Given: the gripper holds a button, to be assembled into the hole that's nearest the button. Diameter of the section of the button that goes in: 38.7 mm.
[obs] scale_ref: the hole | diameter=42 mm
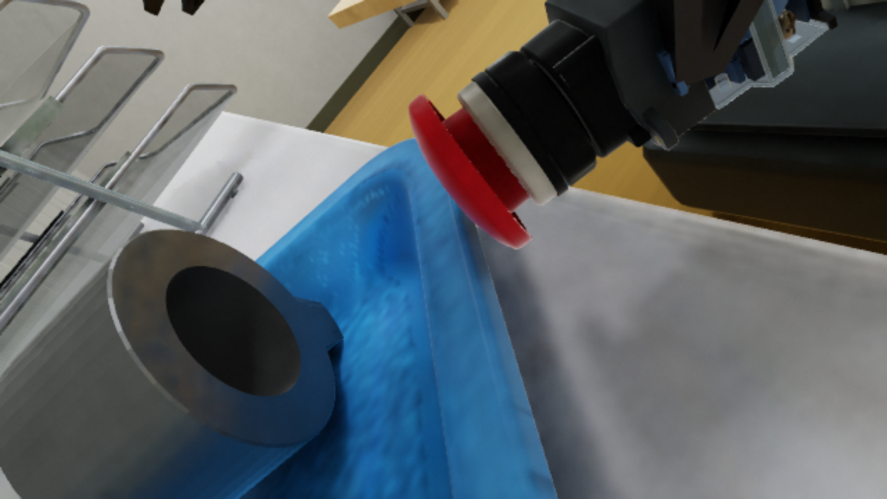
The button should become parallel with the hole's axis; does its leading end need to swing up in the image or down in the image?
down
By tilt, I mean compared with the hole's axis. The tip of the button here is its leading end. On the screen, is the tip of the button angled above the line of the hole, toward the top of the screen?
Yes
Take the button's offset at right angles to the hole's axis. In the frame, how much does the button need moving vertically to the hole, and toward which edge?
9.0 mm, toward the top edge
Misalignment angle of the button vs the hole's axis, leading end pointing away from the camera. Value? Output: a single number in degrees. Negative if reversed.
-3
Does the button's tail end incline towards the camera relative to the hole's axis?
no
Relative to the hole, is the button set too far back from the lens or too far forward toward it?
Too far forward toward the lens, 12.1 mm.
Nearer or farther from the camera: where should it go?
farther
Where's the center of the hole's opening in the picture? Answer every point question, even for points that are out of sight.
(239, 328)
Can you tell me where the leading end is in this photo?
(448, 189)
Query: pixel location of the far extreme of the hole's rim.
(270, 302)
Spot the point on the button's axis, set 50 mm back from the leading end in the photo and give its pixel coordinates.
(644, 38)
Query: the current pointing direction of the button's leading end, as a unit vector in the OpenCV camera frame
[-0.79, 0.59, 0.17]
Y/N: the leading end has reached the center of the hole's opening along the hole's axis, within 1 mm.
no
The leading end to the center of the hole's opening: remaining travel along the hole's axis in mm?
68.3 mm
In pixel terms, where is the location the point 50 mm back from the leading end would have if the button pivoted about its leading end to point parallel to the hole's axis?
(637, 21)
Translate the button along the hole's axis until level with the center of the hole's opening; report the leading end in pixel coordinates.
(242, 372)
